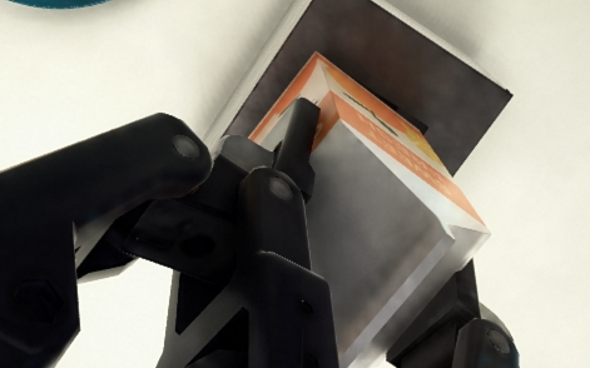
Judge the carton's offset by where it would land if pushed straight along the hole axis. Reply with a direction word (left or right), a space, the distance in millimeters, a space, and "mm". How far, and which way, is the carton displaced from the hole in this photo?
left 2 mm

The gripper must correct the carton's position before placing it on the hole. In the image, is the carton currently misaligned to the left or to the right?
To the left

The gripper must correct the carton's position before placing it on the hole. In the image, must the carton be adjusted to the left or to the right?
To the right

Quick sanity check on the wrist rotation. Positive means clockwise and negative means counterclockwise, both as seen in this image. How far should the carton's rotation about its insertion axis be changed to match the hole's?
-4.6°

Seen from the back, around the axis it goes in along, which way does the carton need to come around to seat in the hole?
Counterclockwise

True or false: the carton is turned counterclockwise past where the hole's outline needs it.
False

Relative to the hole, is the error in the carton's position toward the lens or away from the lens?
Toward the lens

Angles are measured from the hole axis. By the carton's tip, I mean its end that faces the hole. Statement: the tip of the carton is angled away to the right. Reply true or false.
false

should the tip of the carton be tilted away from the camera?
no

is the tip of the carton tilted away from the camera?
yes
